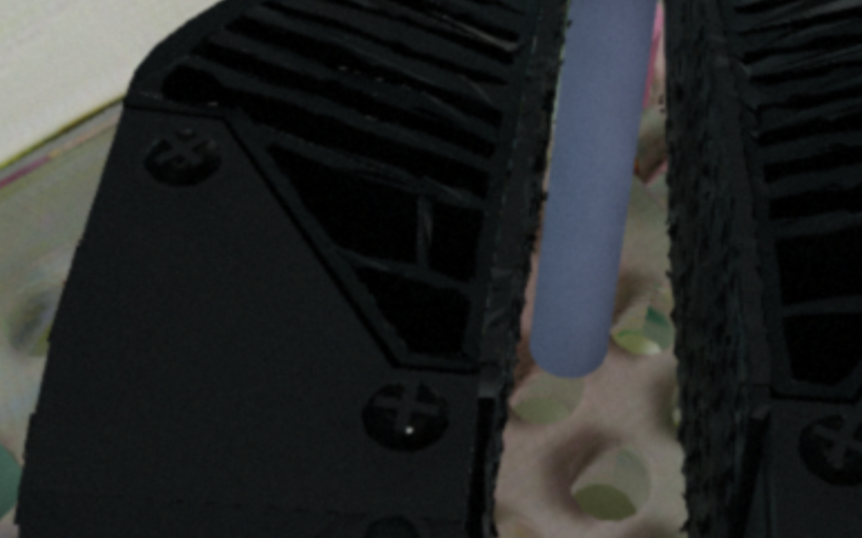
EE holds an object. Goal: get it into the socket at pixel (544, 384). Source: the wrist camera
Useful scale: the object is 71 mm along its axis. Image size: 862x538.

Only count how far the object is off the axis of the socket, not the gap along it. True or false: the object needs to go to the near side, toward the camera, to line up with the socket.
True
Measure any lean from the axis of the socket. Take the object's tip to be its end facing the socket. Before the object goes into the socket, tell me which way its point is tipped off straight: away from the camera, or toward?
Toward
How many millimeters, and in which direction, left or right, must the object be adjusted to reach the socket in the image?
2 mm, left
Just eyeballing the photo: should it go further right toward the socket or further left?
It should go further left.
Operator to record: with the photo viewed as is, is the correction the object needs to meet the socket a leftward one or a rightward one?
Leftward
